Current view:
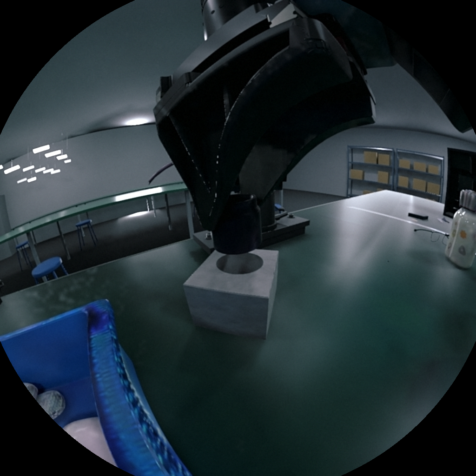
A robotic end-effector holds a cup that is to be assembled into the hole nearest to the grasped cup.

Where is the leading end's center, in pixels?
[237, 243]

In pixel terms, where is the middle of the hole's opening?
[239, 262]

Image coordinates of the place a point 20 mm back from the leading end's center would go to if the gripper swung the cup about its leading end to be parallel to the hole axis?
[236, 218]

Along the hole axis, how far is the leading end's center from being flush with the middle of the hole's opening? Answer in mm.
20 mm

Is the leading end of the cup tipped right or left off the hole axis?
Right

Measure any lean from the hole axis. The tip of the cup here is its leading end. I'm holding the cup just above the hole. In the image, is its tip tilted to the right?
Yes

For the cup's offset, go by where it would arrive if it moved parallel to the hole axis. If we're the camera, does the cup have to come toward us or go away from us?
away from us

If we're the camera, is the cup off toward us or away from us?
toward us

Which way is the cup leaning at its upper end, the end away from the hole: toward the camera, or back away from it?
Toward the camera

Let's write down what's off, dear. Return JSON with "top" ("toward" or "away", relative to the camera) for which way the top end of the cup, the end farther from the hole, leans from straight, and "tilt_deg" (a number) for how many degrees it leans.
{"top": "toward", "tilt_deg": 4}

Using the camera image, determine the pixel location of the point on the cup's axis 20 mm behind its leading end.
[234, 219]

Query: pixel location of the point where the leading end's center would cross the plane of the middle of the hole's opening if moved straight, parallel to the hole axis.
[238, 265]

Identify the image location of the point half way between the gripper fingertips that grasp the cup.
[237, 222]
